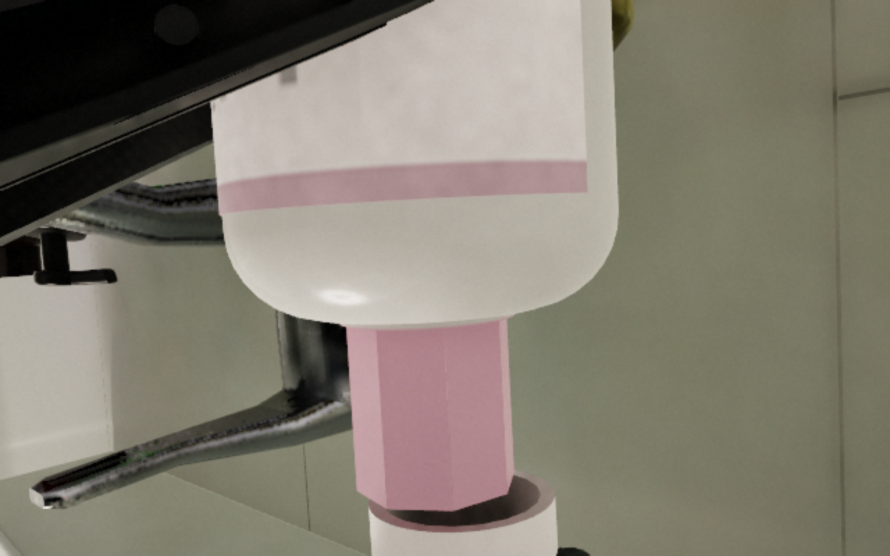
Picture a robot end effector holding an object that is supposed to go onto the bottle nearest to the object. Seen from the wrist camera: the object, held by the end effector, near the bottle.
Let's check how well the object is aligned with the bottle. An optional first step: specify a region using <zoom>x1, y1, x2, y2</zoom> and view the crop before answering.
<zoom>320, 246, 630, 556</zoom>
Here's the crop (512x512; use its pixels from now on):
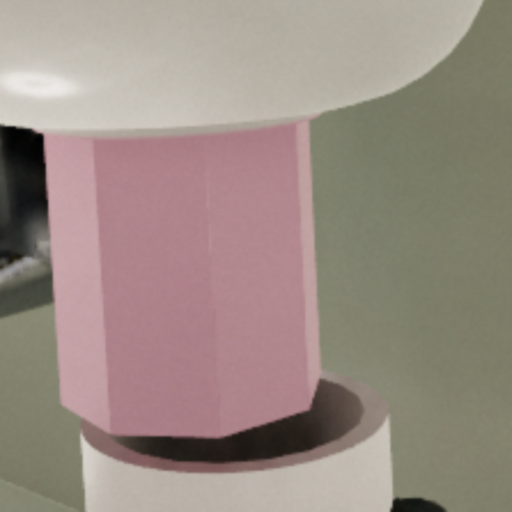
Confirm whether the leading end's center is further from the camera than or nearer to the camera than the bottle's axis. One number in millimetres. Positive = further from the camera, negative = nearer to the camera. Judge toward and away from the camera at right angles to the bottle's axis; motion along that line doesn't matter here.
7.6
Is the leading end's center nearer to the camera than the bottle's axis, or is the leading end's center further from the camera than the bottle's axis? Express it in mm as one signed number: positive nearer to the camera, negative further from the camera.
-7.6
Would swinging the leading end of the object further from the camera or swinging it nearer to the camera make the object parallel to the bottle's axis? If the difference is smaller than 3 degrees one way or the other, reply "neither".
neither
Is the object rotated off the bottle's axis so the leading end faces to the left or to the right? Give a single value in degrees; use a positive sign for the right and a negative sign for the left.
0
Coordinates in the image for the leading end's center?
(233, 412)
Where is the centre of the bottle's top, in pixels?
(194, 389)
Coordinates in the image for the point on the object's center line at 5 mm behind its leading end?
(237, 475)
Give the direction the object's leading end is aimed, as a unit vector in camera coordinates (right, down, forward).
[-0.06, -1.00, -0.05]
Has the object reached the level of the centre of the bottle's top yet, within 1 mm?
No
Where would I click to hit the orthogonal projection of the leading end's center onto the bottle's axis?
(198, 453)
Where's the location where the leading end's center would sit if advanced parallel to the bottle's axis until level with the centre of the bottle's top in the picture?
(230, 352)
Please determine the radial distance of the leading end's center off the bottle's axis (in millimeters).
8.1 mm
